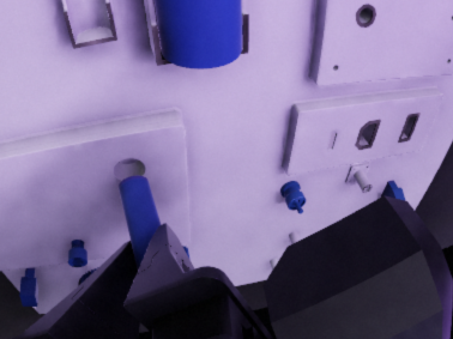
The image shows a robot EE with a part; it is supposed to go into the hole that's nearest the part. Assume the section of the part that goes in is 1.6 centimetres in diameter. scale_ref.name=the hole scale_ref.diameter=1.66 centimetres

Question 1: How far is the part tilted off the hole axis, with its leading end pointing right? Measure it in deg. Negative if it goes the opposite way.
-6
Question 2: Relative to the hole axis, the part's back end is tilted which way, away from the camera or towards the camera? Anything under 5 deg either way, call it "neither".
Away
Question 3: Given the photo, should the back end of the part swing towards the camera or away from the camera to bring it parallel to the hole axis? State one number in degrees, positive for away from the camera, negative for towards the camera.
-10
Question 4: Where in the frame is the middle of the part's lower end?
[133, 184]
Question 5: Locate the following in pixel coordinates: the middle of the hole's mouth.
[129, 170]
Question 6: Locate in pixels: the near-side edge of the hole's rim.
[128, 158]
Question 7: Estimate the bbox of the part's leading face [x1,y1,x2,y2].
[118, 174, 148, 192]
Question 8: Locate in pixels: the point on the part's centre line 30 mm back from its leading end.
[146, 235]
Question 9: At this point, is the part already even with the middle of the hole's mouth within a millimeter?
No
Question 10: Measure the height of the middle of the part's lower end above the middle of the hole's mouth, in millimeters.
8 mm
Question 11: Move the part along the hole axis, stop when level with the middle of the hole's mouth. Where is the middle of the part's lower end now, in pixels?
[131, 173]
